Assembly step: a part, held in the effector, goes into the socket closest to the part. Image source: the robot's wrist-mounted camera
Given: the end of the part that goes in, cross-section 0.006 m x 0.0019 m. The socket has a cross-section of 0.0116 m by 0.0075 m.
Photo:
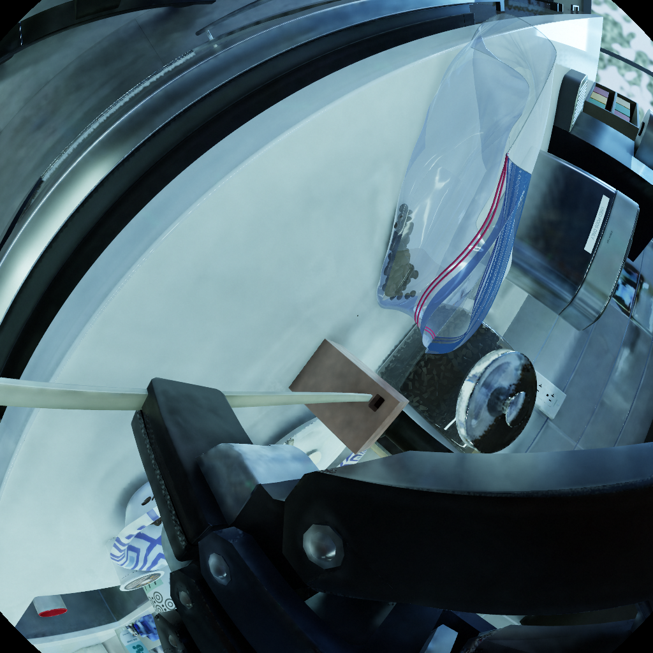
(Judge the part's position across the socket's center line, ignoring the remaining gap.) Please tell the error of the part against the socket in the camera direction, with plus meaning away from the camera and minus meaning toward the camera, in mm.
+3.6 mm

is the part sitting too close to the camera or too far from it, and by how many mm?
too far from the camera, 3.6 mm

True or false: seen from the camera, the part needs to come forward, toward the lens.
True

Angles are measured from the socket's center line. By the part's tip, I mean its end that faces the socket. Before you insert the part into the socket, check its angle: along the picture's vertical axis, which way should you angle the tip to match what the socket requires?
Down

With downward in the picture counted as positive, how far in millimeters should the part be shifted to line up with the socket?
+3.8 mm

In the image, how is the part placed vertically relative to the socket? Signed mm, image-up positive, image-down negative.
+3.8 mm

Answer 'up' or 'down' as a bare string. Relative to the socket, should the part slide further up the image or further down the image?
down
